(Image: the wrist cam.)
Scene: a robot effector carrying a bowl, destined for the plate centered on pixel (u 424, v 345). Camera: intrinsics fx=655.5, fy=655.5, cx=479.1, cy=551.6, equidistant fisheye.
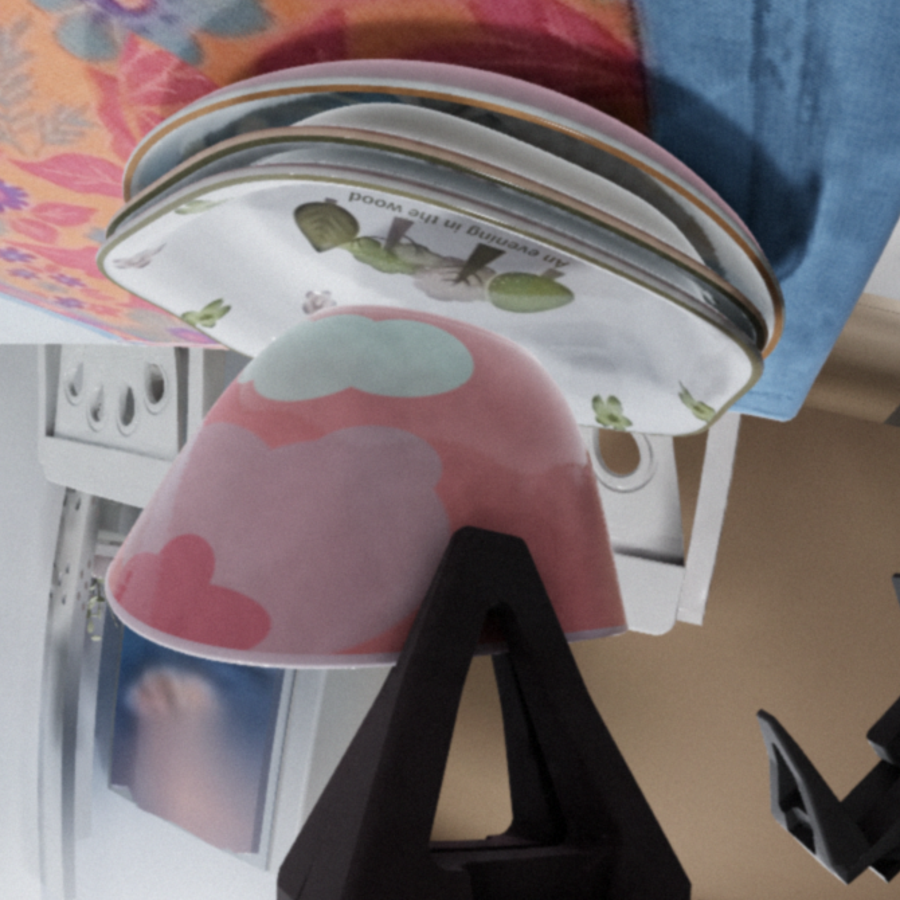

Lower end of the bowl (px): (425, 347)
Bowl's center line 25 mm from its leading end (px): (406, 431)
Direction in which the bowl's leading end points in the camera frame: [0.20, -0.98, -0.03]
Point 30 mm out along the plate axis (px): (401, 439)
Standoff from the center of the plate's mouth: 3.6 mm
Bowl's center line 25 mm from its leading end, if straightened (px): (405, 430)
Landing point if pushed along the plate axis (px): (428, 336)
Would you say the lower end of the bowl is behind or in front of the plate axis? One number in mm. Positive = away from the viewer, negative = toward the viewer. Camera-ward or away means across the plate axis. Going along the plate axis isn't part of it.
-11.3
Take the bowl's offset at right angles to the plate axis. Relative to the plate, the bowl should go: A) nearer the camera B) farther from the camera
B
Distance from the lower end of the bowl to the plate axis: 11.3 mm
